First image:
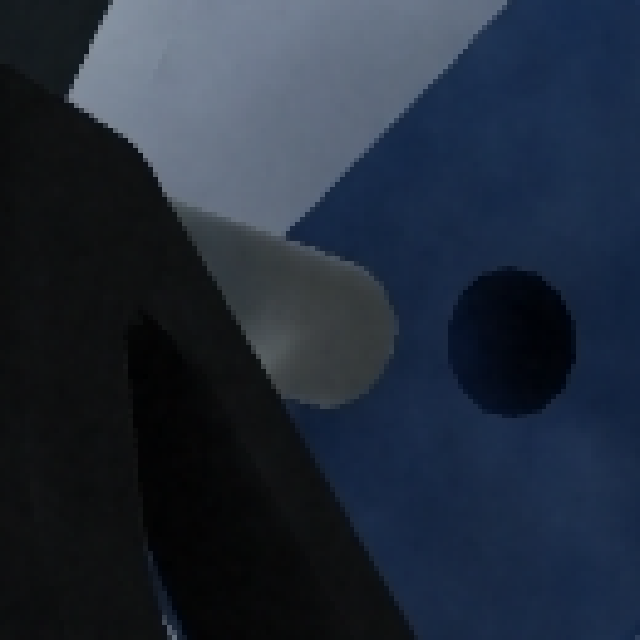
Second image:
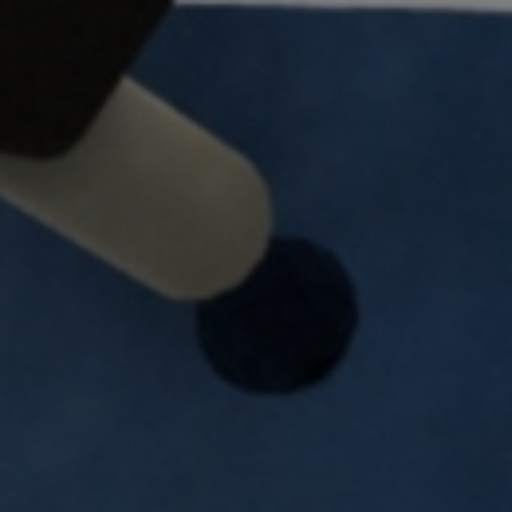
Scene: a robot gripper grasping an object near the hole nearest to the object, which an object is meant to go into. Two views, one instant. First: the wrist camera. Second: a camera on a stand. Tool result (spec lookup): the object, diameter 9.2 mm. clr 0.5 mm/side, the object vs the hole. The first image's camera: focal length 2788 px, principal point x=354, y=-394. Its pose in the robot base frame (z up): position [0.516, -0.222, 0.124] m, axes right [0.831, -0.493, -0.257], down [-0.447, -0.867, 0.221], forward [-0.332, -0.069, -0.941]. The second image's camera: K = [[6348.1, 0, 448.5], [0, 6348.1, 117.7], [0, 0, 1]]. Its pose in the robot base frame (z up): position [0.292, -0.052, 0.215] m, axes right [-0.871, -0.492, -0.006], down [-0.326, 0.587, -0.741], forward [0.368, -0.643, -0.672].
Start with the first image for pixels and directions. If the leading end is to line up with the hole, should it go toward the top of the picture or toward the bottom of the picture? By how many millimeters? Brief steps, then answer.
Leading end at x=337, y=335, hole at x=510, y=342
Gap along the axis ≈ 20.9 mm
Pushed straight in, it lands at x=492, y=335
Its miss has a component of 7.2 px toward the top of the picture
Scale that way ≈ 14.83 px/mm
Offset = 7.2 / 14.83 = 0.5 mm
Answer: Down, 0.5 mm
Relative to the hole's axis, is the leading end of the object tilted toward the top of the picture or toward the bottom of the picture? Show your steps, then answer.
Leading end at x=337, y=335
10 mm back along its center line: x=259, y=310
If it were straight, that would be at x=252, y=335
The difference has a component of 24.4 px toward the top of the picture
At about 17.0 px/mm, that's 24.4 / 17.0 = 1.4 mm
Its rear end leans asin(1.4 / 10) = 8° that way, so its leading end points toward the bottom of the picture
Answer: Down
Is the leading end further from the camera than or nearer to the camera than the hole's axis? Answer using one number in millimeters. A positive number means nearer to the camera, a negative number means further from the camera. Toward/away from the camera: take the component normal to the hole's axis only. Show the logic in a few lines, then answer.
The first image: leading end at x=337, y=335, hole at x=510, y=342
The second image: leading end at x=203, y=226, hole at x=276, y=315
Let g be the gap along the axis, d the offset away from the first image's camera, and s the offset downward in the first image
s ≈ -0.5 mm
In the first image it looks 11.0 mm out along the axis: 0.47 g + 0.89 d = 11.0
In the second image it looks 6.6 mm out along the axis: 0.38 g - 0.91 d + 0.14 s = 6.6
Solving: g = 20.8 mm, d = 1.4 mm
Answer: -1.4
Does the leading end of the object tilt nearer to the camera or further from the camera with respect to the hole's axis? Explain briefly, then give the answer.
Leading end at x=337, y=335
10 mm back along its center line: x=259, y=310
If it were straight, that would be at x=252, y=335
The difference has a component of 5.3 px nearer to the camera
At about 13.85 px/mm, that's 5.3 / 13.85 = 0.4 mm
Its rear end leans asin(0.4 / 10) = 2° that way, so its leading end points further from the camera
Answer: Further
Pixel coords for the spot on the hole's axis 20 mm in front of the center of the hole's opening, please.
x=364, y=342
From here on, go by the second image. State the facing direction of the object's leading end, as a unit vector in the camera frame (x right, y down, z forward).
[0.33, 0.25, 0.91]
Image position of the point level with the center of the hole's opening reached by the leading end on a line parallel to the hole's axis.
x=286, y=336
